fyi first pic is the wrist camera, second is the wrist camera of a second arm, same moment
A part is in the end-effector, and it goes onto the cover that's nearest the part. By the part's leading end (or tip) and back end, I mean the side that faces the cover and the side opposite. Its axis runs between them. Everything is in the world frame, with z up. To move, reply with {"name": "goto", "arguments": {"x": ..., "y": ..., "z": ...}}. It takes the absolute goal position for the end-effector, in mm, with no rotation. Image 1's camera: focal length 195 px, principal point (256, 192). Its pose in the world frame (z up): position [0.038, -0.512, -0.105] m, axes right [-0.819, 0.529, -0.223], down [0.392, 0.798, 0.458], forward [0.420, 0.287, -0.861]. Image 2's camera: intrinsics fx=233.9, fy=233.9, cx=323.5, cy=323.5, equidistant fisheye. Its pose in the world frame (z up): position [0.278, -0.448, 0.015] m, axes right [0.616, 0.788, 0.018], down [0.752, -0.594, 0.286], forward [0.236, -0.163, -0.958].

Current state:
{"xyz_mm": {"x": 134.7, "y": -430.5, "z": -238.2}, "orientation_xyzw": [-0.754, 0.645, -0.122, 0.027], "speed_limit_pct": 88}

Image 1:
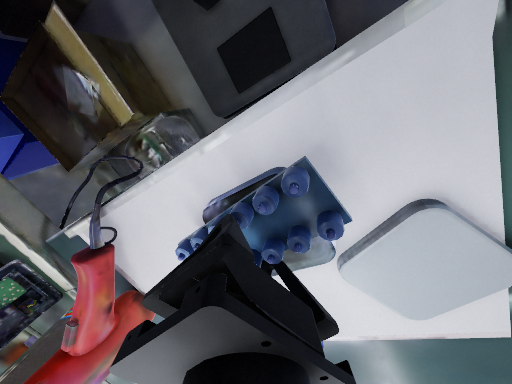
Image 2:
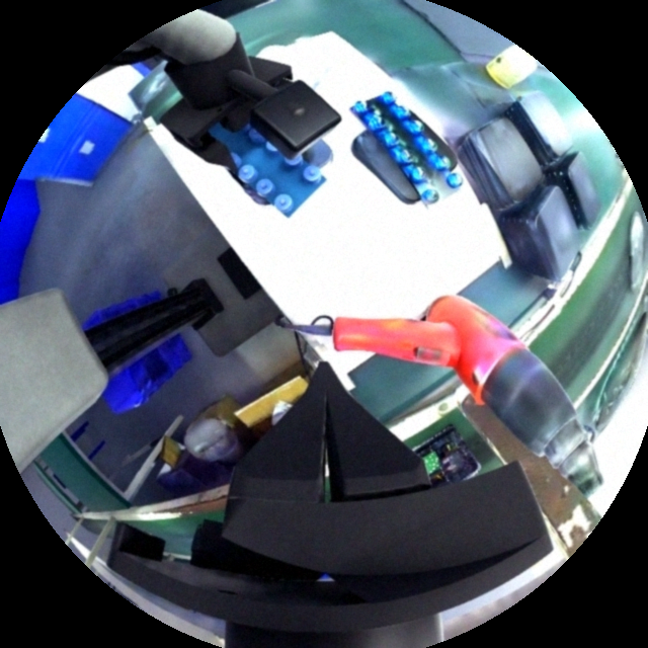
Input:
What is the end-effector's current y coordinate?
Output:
-430.5 mm
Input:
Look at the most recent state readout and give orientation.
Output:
[-0.754, 0.645, -0.122, 0.027]
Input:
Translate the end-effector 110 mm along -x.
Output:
{"name": "goto", "arguments": {"x": 24.7, "y": -430.5, "z": -238.2}}
